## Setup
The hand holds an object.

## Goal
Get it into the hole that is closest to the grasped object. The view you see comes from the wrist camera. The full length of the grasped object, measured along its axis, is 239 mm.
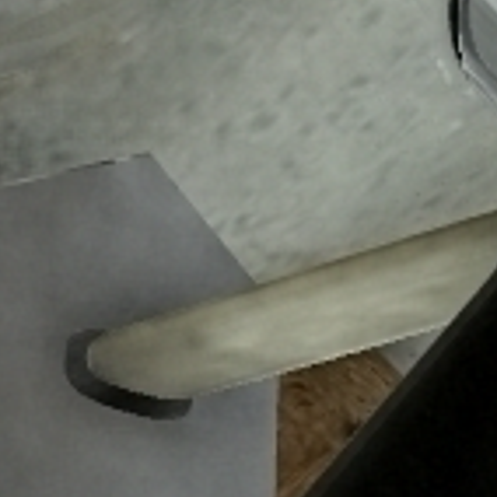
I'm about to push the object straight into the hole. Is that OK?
Yes. It's lined up and straight, so slide it straight in.

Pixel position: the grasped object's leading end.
[131, 372]

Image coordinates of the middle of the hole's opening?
[131, 375]

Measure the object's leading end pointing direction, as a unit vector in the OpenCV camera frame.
[-0.79, 0.33, 0.52]

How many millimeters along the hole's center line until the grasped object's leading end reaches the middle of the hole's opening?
0 mm

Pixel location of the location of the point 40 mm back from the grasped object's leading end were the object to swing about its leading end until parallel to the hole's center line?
[377, 297]

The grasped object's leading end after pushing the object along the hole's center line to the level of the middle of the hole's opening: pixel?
[130, 372]
